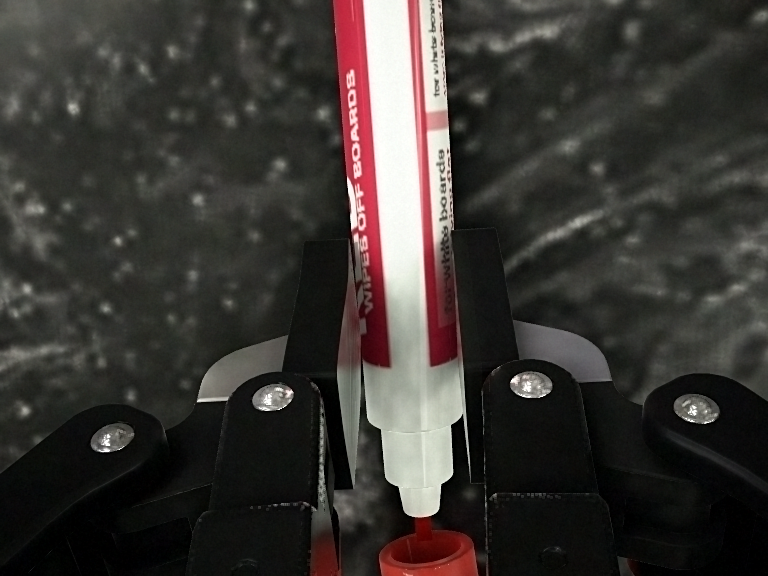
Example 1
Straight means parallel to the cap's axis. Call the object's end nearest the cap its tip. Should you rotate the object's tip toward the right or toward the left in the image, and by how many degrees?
Toward the right, 5°
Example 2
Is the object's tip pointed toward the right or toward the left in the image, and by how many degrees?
Toward the left, 5°
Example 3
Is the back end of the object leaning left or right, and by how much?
Right, 5°
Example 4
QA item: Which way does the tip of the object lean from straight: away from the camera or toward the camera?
The tip leans 7° away from the camera.
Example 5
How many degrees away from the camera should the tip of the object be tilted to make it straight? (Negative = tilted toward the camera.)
-7°
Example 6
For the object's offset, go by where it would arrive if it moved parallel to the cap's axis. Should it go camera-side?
Yes.
